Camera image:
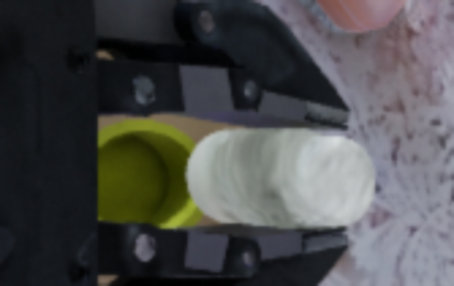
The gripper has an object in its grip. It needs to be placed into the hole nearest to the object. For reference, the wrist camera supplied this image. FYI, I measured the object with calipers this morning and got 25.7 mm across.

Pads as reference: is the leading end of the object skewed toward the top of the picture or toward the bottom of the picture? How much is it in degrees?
0°

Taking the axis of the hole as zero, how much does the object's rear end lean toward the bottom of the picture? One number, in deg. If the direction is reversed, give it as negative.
-1

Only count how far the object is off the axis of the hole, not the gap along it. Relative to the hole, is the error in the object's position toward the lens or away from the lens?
Away from the lens

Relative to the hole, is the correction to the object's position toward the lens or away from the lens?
Toward the lens

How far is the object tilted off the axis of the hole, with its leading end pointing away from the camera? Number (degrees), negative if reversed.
-2

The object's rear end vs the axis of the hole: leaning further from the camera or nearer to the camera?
Further
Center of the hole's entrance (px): [147, 183]
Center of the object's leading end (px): [232, 176]
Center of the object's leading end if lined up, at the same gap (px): [196, 187]
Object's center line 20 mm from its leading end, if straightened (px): [276, 179]
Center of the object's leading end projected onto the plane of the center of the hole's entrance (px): [182, 173]
